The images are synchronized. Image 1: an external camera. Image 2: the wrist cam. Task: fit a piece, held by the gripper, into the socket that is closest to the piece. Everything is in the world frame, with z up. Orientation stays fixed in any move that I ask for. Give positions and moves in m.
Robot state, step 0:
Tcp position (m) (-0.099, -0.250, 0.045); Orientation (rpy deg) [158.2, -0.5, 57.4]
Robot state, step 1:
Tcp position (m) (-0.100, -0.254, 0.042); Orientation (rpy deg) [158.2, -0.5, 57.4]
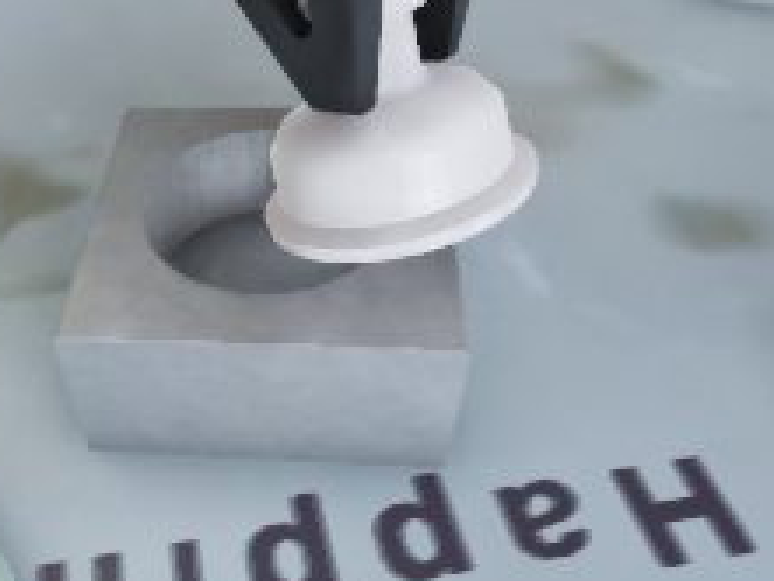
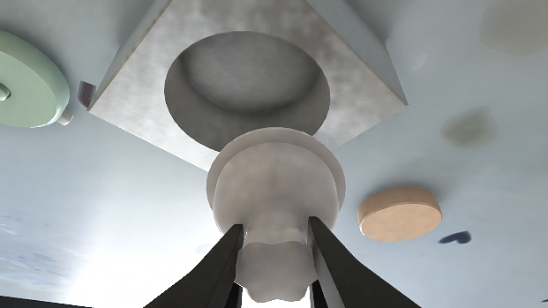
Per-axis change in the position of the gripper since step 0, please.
(-0.001, -0.004, -0.003)

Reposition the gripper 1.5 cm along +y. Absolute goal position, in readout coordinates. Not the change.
(-0.100, -0.239, 0.042)

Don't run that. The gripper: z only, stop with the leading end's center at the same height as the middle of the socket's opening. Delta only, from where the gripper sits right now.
(0.000, 0.000, -0.015)
